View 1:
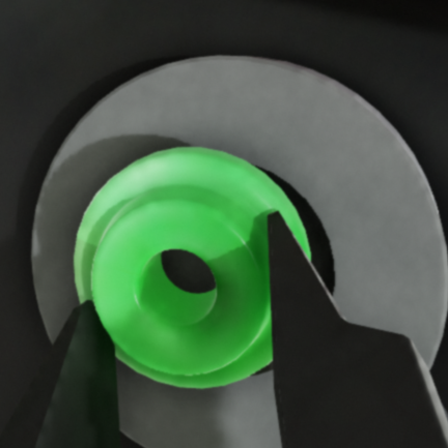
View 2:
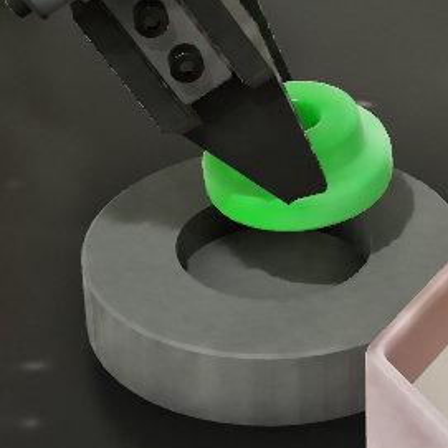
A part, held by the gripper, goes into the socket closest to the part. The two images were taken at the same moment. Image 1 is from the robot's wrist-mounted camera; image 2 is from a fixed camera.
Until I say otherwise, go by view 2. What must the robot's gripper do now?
Swing the part's rear end 4.1 deg right and 2.9 deg to the far side, pivoting on its leading end. Shift the part 5 mm left. Then push it straight in.
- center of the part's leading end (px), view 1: (195, 259)
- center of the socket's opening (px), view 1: (223, 268)
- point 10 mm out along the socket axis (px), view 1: (208, 285)
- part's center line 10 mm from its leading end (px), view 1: (180, 282)
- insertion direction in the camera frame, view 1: [0.29, -0.02, 0.96]
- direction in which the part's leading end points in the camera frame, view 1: [0.22, -0.07, 0.97]
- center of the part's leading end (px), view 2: (299, 177)
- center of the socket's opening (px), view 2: (274, 243)
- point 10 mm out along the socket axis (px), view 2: (272, 196)
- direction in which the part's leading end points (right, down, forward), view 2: [0.06, 0.80, 0.59]
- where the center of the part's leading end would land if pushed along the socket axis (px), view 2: (301, 244)
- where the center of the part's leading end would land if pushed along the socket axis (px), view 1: (217, 238)
